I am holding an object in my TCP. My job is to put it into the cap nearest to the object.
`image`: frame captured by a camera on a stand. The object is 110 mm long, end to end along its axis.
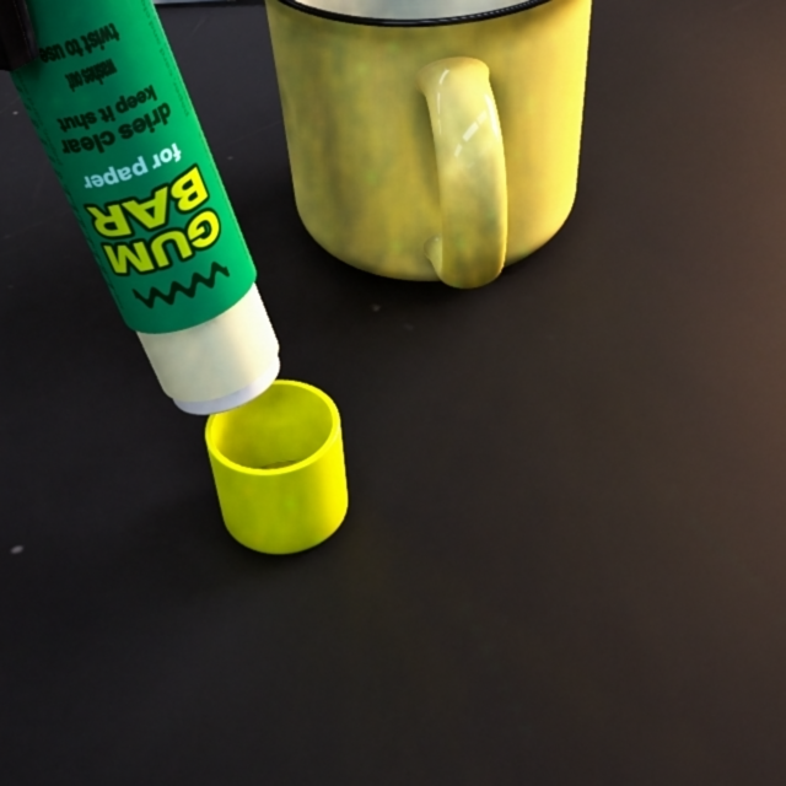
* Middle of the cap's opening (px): (272, 425)
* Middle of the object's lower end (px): (227, 382)
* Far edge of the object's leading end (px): (225, 353)
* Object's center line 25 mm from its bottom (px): (187, 288)
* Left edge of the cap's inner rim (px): (211, 436)
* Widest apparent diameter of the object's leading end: 112 px
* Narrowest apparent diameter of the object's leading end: 56 px
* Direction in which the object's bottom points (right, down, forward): [0.27, 0.79, 0.55]
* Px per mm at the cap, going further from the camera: 3.1
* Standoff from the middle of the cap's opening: 11.8 mm
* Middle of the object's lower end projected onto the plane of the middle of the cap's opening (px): (234, 420)
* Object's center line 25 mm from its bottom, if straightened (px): (210, 294)
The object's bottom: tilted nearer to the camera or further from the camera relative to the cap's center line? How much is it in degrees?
10° nearer
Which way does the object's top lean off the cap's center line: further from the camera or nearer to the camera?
Further
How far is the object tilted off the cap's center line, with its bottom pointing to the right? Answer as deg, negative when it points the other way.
11
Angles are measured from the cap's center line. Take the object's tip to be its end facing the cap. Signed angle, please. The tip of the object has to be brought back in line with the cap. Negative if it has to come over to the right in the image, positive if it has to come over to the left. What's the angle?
11°
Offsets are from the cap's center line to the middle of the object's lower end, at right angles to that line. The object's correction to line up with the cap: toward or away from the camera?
Toward
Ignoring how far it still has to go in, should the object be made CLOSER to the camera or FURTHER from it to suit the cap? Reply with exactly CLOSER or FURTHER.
CLOSER
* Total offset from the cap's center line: 9.1 mm
